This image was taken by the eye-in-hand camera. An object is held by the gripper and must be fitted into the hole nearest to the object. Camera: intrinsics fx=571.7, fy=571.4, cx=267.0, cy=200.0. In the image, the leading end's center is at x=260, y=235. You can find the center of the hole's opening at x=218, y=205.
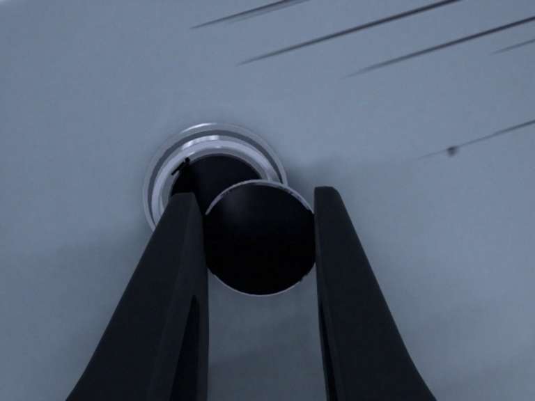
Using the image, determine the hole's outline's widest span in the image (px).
116
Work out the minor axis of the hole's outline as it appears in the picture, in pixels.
109
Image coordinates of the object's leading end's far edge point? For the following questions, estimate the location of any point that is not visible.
x=275, y=288
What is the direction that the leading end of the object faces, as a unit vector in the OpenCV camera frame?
[0.03, -0.26, 0.97]
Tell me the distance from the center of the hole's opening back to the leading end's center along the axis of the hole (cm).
1.54
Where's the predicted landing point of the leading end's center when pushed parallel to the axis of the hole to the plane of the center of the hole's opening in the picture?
x=249, y=208
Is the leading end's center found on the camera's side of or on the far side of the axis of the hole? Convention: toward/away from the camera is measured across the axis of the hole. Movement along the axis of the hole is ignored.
far side
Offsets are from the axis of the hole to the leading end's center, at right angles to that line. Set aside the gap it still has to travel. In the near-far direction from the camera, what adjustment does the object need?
Move it nearer the camera.
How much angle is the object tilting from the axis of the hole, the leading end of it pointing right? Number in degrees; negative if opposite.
9.5
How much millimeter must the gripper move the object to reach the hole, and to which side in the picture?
5.6 mm to the left
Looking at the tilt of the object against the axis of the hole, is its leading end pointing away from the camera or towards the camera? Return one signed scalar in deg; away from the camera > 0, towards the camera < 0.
4.3
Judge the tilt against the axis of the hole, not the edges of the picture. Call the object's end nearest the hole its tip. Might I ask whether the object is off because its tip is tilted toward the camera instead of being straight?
No
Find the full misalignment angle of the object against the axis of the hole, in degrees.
10.4
